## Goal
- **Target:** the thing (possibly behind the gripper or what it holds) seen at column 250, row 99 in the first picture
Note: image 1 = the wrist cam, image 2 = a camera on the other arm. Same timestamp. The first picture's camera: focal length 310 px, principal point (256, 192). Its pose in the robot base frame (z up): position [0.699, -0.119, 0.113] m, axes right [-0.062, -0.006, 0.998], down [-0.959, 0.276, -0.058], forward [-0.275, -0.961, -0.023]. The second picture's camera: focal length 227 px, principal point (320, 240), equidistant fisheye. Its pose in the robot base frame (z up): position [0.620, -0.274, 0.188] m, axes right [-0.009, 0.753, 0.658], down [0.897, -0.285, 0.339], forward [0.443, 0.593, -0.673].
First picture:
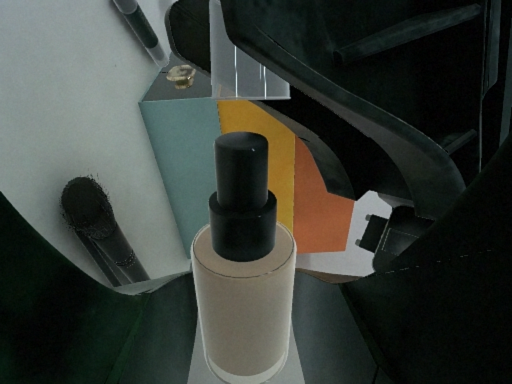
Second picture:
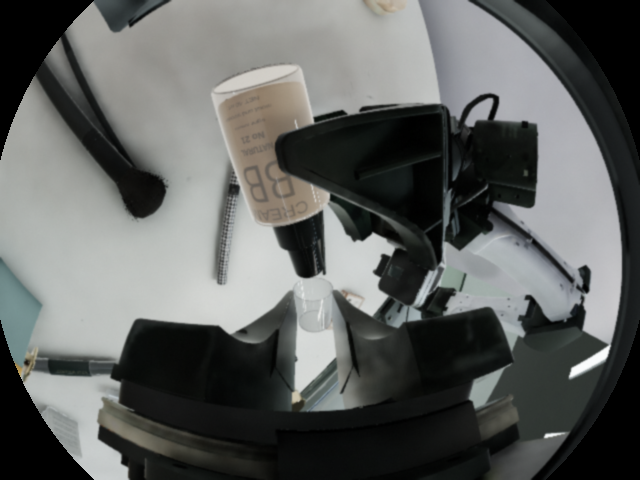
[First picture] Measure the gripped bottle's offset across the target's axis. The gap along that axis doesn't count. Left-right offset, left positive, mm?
3.0 mm
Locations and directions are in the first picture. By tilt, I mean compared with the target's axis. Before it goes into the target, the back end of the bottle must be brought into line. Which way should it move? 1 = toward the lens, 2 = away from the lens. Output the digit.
1
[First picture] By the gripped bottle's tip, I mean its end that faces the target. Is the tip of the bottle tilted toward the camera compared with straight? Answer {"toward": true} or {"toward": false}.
{"toward": true}
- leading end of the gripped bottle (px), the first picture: (241, 138)
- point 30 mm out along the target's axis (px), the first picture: (252, 199)
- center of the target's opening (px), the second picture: (313, 288)
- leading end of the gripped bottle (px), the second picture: (309, 269)
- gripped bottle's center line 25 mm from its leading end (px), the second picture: (297, 230)
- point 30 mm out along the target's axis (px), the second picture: (310, 239)
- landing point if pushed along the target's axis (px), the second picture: (310, 285)
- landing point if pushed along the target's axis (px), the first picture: (239, 99)
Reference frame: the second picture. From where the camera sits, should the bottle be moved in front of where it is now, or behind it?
in front
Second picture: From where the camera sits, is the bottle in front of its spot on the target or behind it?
behind
